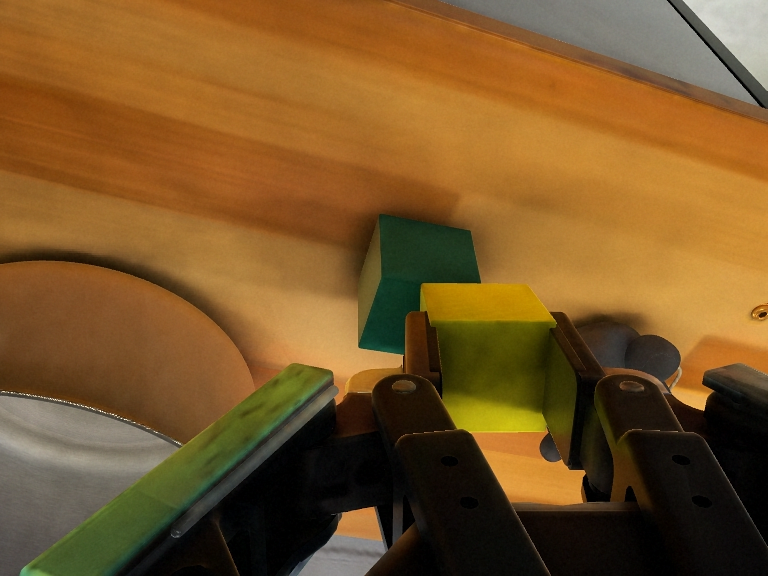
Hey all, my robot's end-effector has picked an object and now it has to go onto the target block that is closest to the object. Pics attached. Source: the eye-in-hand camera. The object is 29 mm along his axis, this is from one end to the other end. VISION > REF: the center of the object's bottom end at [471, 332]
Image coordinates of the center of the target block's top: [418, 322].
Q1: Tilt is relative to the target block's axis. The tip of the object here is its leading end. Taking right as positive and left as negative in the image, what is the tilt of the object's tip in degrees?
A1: -3.8°
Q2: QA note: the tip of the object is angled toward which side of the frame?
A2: Left
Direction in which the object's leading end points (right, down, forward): [-0.03, -0.30, 0.95]
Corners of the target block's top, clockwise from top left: [381, 276], [485, 294], [451, 363], [356, 349]
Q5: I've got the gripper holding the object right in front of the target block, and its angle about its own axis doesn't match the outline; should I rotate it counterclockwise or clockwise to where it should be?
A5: Rotate it 12.8° clockwise.
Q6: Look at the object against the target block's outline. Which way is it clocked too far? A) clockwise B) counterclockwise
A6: B
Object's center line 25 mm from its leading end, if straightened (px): [484, 406]
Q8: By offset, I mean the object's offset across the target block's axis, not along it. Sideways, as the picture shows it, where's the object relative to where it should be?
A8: Too far right
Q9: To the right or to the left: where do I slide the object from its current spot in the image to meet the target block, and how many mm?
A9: To the left, 14 mm
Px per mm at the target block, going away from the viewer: 2.5
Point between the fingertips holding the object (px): [482, 341]
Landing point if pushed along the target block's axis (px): [468, 313]
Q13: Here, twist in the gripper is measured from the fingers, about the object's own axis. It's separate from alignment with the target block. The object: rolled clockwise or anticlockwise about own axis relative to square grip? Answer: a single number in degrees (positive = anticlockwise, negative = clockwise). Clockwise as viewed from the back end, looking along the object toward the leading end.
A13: -0.7
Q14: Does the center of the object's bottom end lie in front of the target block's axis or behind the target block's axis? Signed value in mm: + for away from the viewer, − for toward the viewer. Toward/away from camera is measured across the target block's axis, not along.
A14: -1
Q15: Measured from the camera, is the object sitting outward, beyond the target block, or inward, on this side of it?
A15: Inward
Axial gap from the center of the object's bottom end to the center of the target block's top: 8 mm
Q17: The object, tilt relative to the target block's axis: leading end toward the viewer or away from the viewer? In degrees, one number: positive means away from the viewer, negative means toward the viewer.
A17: 24.6
